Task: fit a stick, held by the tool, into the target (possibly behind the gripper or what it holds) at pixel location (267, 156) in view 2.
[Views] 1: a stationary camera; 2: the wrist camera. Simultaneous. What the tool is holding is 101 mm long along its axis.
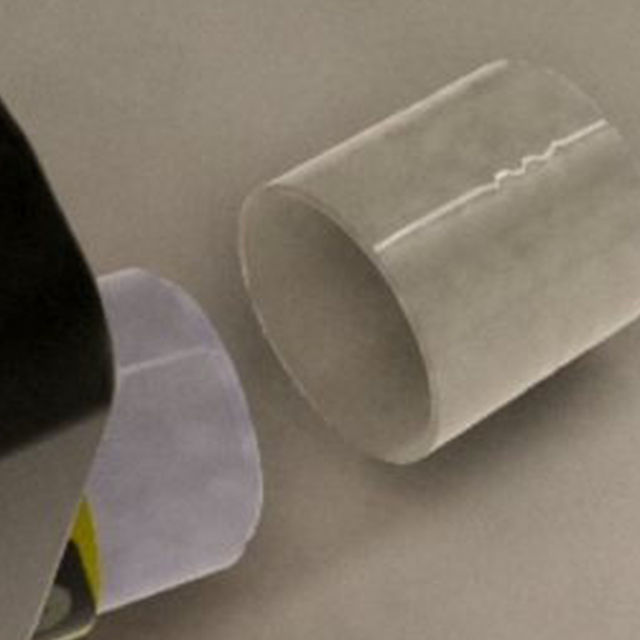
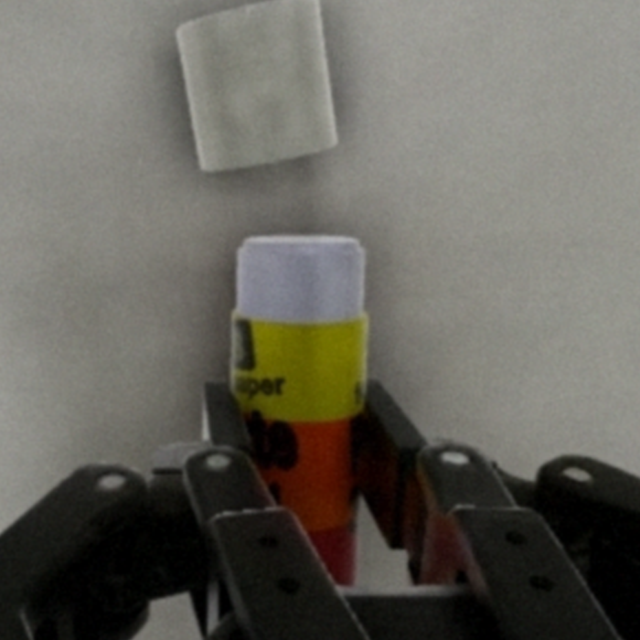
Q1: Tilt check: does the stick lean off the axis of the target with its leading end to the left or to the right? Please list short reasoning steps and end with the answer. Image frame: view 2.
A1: Leading end at [300, 239]
50 mm back along its center line: [295, 459]
If it were straight, that would be at [331, 446]
The difference has a component of 37.2 px to the left
At about 4.41 px/mm, that's 37.2 / 4.41 = 8.4 mm
Its tail end leans asin(8.4 / 50) = 10° that way, so its leading end points to the right
Answer: right
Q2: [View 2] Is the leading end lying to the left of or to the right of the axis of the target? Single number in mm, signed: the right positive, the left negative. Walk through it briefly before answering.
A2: Leading end at [300, 239], target at [267, 156]
Gap along the axis ≈ 18.2 mm
Pushed straight in, it lands at [287, 154]
Its miss has a component of 20.1 px to the right
Scale that way ≈ 4.84 px/mm
Offset = 20.1 / 4.84 = 4.2 mm
Answer: 4.2
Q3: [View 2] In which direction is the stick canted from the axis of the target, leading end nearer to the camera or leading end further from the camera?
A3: further
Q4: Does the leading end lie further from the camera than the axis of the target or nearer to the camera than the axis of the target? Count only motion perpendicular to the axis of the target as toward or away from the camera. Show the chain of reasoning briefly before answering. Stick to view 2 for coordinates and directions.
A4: View 2: leading end at [300, 239], target at [267, 156]
View 1: leading end at [198, 411], target at [335, 327]
Let g be the gap along the axis, d the offset away from view 2's camera, and s the offset to the right in view 2
s ≈ 4.1 mm
In view 2 it looks 18.5 mm out along the axis: 1.0 g - 0.09 d = 18.5
In view 1 it looks 0.2 mm across the axis (down is positive): 0.7 d + 0.72 s = 0.2
Solving: g = 18.1 mm, d = -3.9 mm
Answer: nearer
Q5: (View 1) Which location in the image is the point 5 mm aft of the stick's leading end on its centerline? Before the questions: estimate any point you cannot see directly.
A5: [145, 429]
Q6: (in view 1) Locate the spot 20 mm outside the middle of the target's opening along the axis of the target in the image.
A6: [159, 432]
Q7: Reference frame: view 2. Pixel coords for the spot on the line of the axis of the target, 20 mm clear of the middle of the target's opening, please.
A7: [282, 246]
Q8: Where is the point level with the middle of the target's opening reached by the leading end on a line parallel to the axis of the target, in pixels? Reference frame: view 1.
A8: [360, 315]
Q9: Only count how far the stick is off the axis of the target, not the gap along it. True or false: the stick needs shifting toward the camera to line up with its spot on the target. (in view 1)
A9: False
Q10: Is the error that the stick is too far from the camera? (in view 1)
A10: No
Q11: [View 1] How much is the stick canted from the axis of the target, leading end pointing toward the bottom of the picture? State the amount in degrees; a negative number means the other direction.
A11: 12
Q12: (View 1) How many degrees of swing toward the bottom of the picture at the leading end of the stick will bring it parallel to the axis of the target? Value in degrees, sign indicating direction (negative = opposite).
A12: -12
